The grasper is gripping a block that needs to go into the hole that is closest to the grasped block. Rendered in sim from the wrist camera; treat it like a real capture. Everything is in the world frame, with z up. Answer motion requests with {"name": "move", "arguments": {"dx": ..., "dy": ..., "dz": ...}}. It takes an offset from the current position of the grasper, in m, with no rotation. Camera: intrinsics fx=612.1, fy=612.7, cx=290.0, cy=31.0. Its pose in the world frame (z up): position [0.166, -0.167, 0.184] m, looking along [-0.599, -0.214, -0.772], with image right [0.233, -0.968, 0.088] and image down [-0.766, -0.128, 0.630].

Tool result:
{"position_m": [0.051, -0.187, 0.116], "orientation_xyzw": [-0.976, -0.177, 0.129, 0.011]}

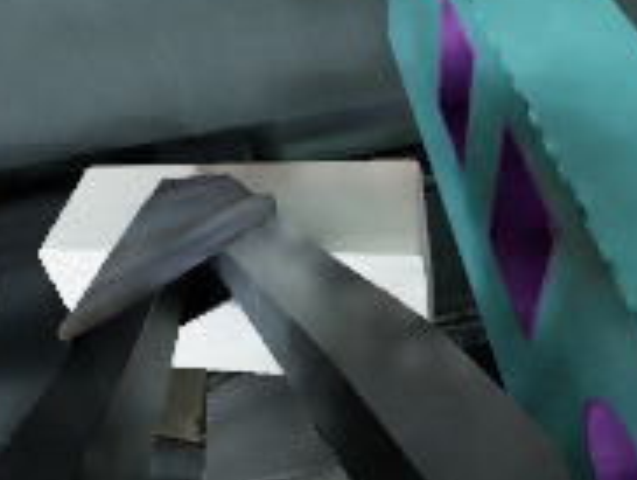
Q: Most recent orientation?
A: [-0.976, -0.177, 0.129, 0.011]
